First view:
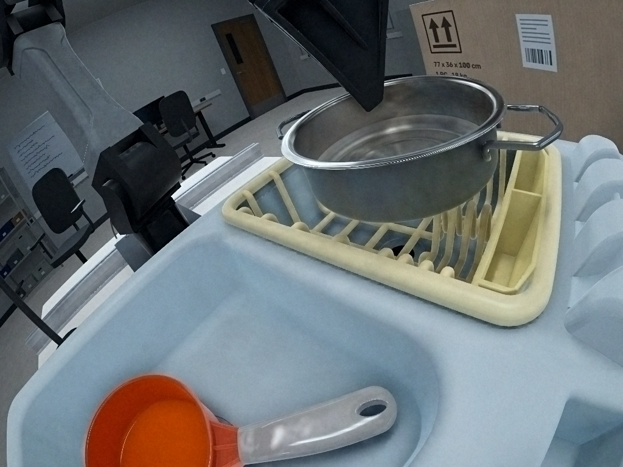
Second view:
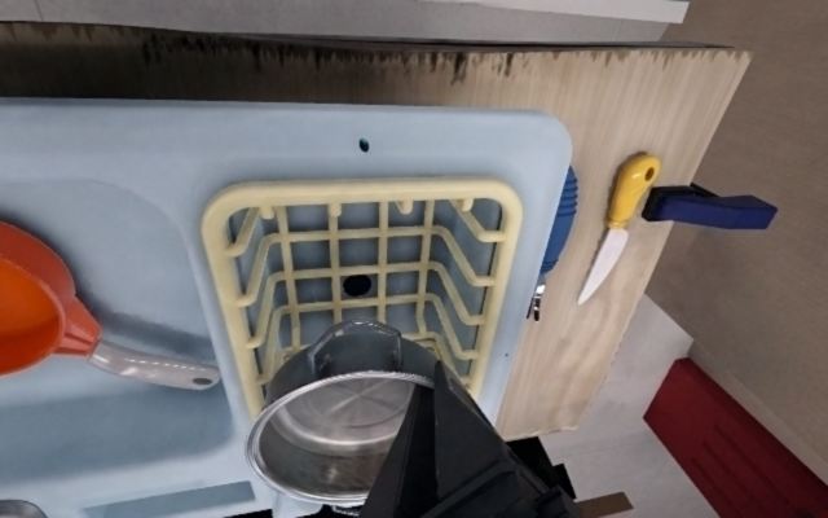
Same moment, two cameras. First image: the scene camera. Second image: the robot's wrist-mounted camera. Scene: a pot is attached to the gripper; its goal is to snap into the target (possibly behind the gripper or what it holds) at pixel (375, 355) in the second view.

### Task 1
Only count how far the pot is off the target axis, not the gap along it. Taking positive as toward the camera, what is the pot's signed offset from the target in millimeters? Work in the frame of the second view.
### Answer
-16 mm
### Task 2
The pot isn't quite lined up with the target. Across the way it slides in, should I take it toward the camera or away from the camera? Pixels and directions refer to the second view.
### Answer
toward
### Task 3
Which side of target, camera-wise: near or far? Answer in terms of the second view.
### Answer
Far.
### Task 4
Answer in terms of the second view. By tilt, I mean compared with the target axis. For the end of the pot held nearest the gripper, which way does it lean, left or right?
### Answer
left
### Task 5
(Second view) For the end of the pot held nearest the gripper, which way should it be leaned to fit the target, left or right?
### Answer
right
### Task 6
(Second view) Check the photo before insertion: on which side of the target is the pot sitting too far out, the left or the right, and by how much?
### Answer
The left, 10 mm
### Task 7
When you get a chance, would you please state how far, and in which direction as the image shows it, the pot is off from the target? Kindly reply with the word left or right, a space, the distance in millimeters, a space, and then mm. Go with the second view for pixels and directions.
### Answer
left 10 mm
